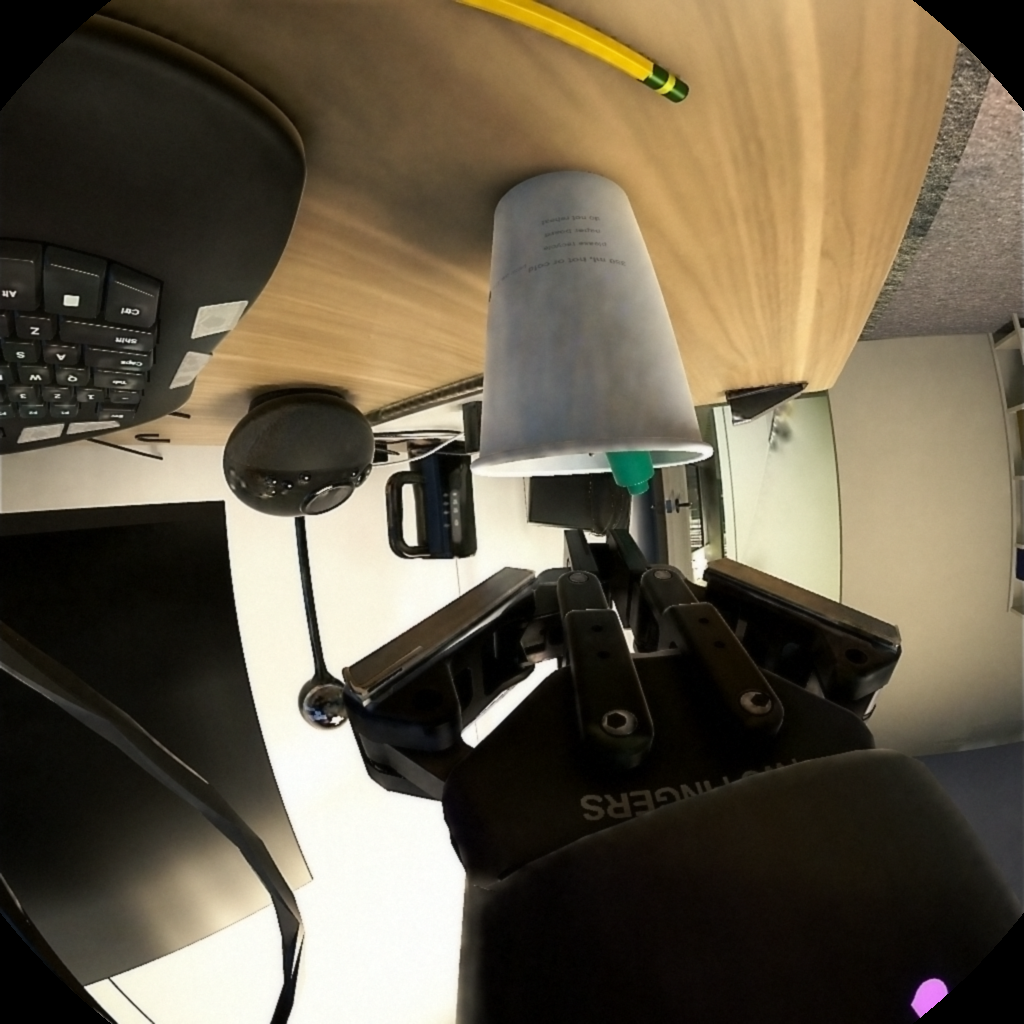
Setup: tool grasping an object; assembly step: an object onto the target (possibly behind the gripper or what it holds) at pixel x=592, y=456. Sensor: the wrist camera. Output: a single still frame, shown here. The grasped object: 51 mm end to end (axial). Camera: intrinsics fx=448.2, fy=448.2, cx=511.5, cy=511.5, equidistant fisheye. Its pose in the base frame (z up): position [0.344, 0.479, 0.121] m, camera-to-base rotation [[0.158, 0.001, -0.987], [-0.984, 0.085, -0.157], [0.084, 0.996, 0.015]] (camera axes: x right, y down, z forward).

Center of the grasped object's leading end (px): (594, 543)
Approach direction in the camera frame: [-0.08, -1.00, -0.01]
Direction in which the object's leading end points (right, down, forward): [-0.02, -1.00, 0.04]
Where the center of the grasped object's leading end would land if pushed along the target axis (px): (587, 456)
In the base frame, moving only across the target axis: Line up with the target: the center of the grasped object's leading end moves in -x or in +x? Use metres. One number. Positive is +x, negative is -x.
-0.0009
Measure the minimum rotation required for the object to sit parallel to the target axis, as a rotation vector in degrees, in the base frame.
[4, -2, 0]
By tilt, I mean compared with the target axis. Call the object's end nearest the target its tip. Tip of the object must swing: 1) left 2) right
1
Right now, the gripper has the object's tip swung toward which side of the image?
Right
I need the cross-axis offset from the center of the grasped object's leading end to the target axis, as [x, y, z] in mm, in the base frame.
[-0.9, -2.5, 0.0]
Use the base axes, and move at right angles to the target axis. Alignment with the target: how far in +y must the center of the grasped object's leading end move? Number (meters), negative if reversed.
-0.0025
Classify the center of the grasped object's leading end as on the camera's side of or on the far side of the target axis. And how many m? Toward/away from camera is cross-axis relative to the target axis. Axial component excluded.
Hard to tell from this view: probably between 0.0140 m to the camera's side and 0.0040 m to the far side. I'd look again from closer, or from another side.
